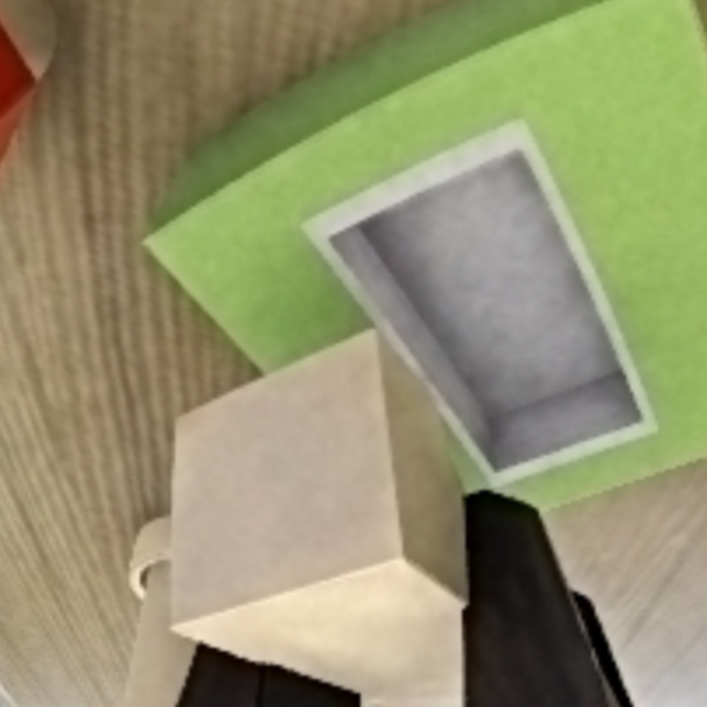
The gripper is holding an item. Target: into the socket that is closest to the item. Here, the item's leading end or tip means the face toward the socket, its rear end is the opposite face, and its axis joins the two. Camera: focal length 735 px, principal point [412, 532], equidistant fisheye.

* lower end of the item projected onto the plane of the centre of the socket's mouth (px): [390, 335]

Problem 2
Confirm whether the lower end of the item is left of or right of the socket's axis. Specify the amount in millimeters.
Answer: left, 21 mm
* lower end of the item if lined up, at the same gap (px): [532, 481]
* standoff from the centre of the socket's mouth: 35 mm
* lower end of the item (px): [390, 480]

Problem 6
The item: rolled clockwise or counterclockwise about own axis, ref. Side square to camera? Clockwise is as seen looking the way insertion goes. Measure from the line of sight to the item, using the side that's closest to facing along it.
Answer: counterclockwise
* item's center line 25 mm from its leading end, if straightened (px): [390, 626]

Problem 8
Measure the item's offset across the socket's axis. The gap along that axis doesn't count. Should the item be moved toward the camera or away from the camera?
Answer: away from the camera

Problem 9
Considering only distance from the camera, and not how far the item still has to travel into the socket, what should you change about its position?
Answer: Move it farther from the camera
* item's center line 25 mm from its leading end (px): [407, 639]
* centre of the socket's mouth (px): [507, 337]

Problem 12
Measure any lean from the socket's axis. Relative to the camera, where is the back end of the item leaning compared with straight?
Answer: Away from the camera

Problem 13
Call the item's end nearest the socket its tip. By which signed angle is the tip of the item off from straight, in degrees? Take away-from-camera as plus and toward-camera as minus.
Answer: -10°
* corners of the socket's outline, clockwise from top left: [326, 238], [520, 147], [643, 421], [495, 473]

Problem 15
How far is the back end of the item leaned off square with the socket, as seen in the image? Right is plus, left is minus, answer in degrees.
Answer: 4°

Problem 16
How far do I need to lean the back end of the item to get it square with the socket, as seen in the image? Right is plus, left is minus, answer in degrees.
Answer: -4°
